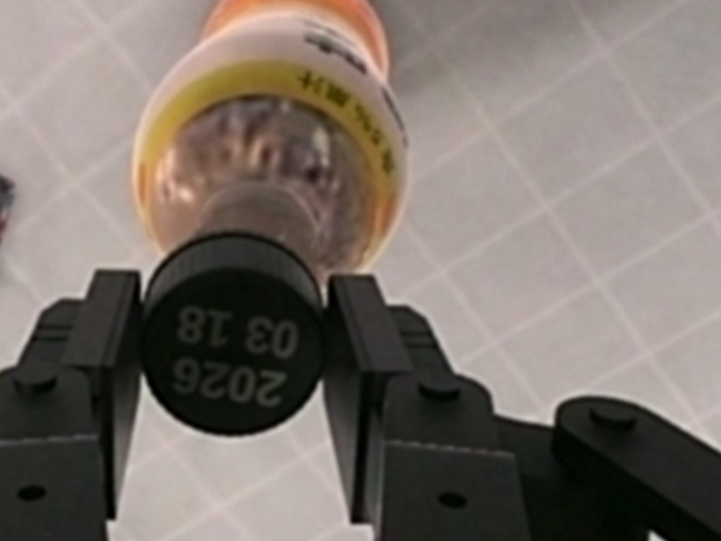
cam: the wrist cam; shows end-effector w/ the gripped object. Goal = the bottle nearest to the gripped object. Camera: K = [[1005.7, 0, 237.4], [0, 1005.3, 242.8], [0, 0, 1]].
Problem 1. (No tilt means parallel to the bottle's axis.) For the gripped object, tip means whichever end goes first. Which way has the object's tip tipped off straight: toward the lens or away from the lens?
Away from the lens, by 4°.
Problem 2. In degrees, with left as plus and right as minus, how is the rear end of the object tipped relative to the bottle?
-5°
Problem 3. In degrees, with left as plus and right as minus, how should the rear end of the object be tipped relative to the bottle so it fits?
+5°
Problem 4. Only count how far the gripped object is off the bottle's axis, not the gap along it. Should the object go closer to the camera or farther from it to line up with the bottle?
Farther
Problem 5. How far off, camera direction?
1.9 mm too close to the camera.
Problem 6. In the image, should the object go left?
No
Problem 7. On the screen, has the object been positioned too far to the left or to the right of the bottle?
It has been positioned too far to the left.
